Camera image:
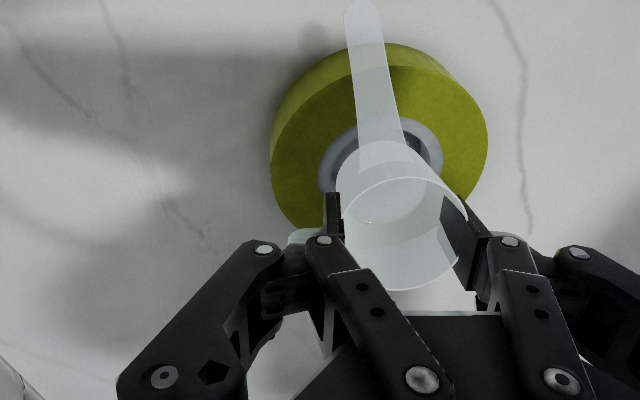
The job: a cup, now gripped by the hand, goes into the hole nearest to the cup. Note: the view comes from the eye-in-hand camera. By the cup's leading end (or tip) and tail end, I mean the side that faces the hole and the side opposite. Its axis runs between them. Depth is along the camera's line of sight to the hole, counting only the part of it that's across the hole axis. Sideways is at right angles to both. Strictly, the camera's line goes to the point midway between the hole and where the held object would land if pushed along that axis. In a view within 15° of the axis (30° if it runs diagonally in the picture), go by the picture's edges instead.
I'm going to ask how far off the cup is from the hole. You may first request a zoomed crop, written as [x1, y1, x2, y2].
[270, 70, 510, 310]
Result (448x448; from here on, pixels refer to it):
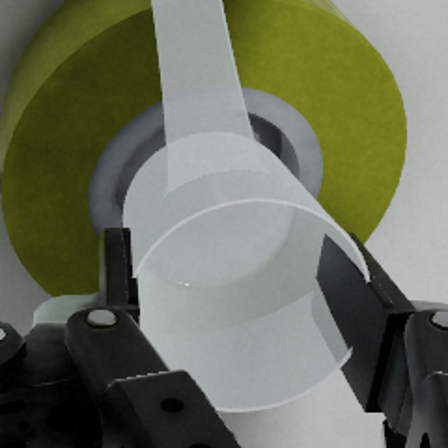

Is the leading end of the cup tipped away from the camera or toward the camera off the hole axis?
away

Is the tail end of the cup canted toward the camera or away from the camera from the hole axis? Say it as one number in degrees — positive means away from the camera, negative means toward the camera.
-15

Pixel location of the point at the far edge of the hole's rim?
[230, 258]

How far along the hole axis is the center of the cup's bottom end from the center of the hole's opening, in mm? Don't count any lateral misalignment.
7.9 mm

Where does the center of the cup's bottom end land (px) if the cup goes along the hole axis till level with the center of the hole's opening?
[201, 195]

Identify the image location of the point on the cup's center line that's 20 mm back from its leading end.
[222, 248]

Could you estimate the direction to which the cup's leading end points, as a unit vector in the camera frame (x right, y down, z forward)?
[-0.01, -0.43, 0.90]

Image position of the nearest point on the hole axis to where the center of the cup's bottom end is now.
[213, 211]

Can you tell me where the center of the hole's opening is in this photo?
[205, 193]

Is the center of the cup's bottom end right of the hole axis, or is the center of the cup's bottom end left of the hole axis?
left

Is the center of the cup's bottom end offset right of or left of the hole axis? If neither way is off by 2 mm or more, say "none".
none
